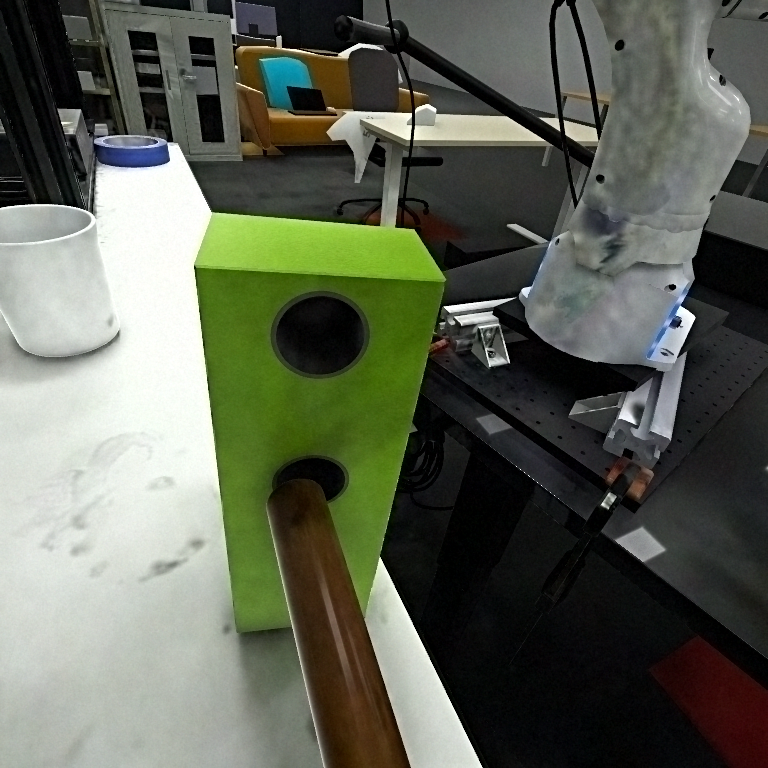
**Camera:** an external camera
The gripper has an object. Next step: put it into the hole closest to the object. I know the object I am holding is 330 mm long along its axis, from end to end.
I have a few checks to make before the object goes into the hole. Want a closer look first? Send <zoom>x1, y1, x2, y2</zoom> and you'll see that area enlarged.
<zoom>130, 390, 450, 710</zoom>
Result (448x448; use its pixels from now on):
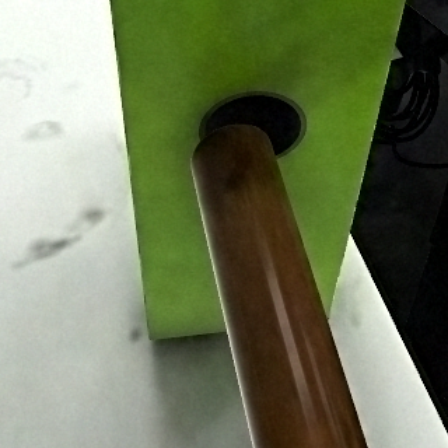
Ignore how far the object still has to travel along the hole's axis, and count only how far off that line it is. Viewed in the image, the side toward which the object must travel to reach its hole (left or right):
Right
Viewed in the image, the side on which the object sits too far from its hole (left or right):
Left
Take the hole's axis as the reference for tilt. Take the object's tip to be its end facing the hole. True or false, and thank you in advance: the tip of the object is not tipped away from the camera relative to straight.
True
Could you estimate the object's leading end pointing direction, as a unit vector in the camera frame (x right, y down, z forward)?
[-0.35, -0.62, 0.71]
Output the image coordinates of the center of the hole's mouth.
[253, 130]
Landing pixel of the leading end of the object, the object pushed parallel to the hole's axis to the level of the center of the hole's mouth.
[228, 128]
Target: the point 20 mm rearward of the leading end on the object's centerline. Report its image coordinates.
[252, 234]
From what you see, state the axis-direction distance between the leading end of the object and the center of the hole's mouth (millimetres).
4
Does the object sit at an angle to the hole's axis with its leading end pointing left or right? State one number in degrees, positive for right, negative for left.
-11
